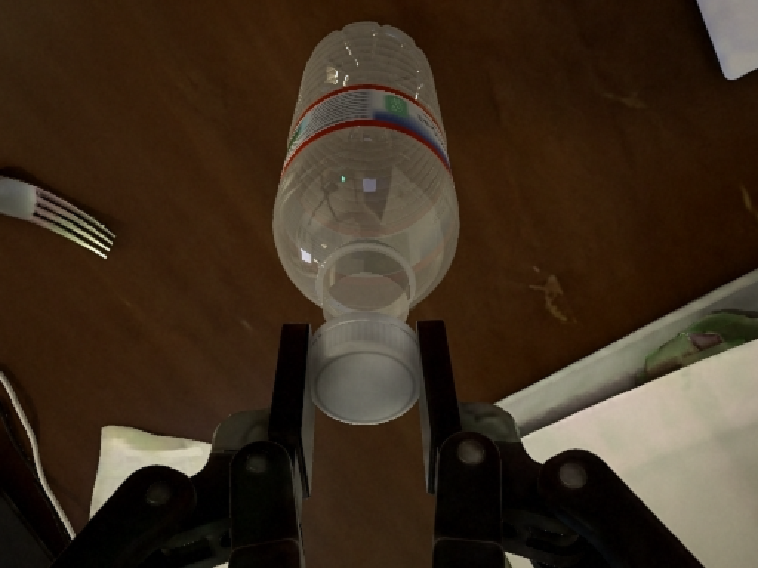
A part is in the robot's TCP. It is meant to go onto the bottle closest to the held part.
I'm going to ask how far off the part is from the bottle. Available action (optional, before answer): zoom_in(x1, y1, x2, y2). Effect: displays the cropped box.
zoom_in(210, 220, 490, 500)
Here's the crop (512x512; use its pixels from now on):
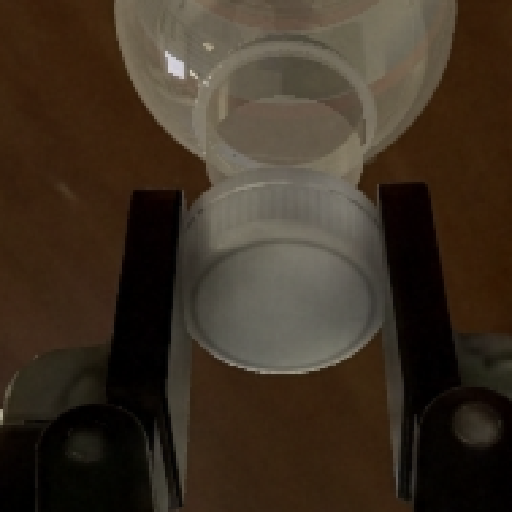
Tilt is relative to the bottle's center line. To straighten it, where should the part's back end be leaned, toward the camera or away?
It should be leaned toward the camera.
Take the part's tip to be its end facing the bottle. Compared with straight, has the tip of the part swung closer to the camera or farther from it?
closer
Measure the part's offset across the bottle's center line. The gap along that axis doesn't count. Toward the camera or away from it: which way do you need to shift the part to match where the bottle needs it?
Away
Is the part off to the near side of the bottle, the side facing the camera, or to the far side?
near
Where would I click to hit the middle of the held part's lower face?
[282, 245]
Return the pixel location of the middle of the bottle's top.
[284, 161]
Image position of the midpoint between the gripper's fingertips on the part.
[283, 232]
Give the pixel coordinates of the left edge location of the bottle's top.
[204, 160]
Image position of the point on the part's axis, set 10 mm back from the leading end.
[283, 297]
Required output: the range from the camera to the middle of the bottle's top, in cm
20.2 cm
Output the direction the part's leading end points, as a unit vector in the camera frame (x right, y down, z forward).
[-0.02, -0.60, 0.80]
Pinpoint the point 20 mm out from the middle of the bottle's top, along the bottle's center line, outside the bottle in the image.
[283, 245]
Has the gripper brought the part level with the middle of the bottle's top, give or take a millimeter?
No
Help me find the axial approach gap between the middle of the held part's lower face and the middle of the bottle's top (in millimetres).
25 mm
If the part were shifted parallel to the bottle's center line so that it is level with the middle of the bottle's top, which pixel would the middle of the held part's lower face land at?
[284, 140]
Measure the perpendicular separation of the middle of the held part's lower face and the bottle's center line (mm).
4 mm
